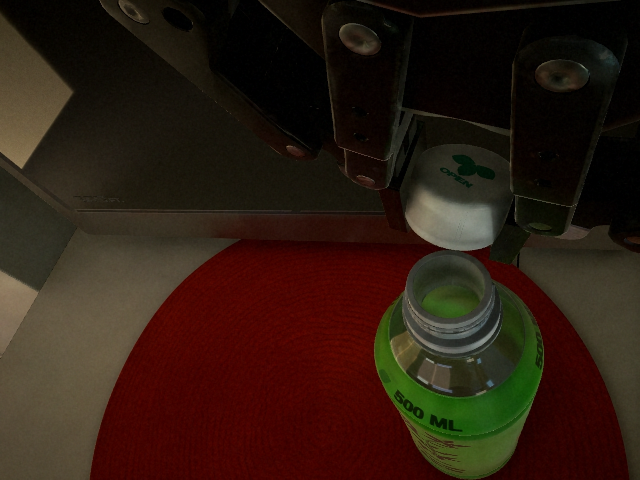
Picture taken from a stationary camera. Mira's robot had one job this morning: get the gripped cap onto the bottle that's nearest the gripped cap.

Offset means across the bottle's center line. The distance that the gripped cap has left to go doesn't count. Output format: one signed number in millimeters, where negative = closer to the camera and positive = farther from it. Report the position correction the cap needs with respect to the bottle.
-18
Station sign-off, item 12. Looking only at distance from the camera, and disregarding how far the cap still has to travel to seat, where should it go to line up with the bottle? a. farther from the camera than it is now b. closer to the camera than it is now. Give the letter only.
b
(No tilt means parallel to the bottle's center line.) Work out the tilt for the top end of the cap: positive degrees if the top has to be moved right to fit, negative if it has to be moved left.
-14°
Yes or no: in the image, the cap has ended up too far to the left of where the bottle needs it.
No
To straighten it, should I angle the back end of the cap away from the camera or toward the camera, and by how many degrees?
Toward the camera, 14 degrees
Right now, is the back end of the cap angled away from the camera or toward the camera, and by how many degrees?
Away from the camera, 14 degrees
